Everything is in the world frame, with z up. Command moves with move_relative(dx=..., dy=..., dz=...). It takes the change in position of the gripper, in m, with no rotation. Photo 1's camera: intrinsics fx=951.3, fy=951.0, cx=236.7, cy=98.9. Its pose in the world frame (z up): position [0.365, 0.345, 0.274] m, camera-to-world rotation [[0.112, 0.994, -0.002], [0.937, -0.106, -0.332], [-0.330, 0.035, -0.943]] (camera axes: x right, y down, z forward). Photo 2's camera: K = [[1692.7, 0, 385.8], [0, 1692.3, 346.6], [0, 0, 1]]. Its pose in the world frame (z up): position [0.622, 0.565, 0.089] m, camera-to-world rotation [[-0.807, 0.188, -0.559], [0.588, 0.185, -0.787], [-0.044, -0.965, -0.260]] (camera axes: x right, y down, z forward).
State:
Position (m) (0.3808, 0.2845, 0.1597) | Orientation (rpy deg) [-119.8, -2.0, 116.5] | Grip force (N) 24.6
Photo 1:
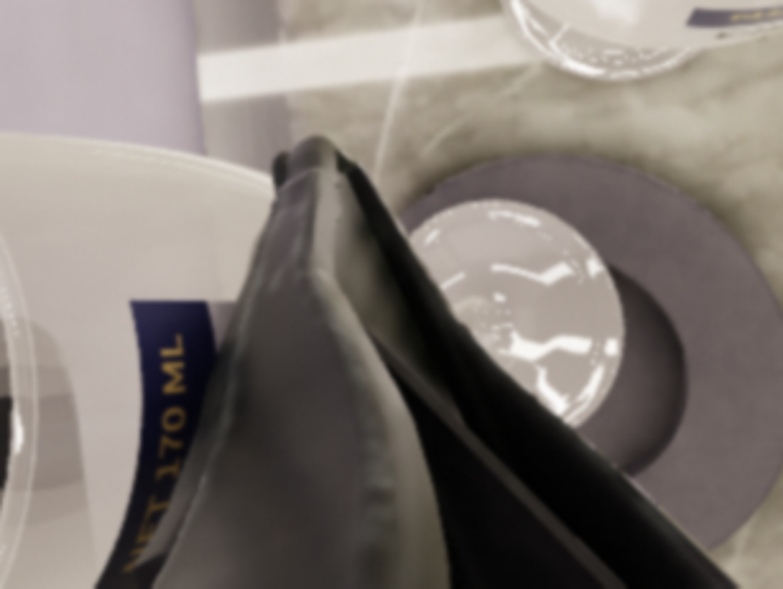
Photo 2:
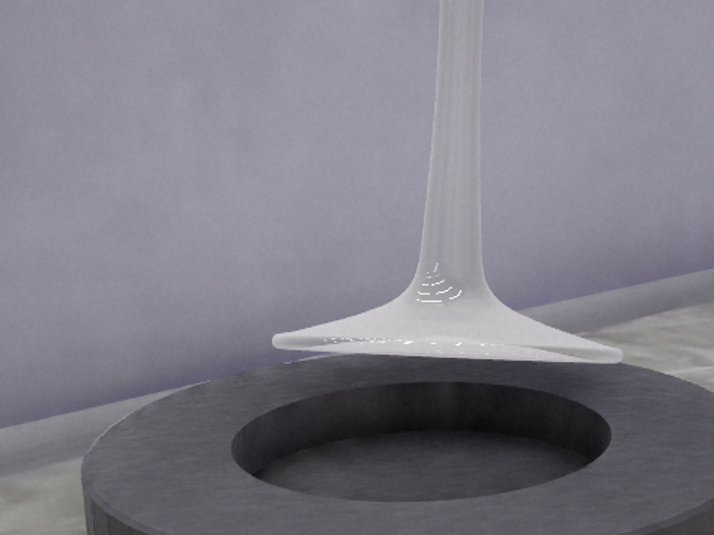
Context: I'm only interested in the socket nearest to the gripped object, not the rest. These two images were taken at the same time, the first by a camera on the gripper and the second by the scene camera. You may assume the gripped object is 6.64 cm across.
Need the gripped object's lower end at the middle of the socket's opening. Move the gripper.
move_relative(dx=0.0171, dy=0.0137, dz=-0.0087)
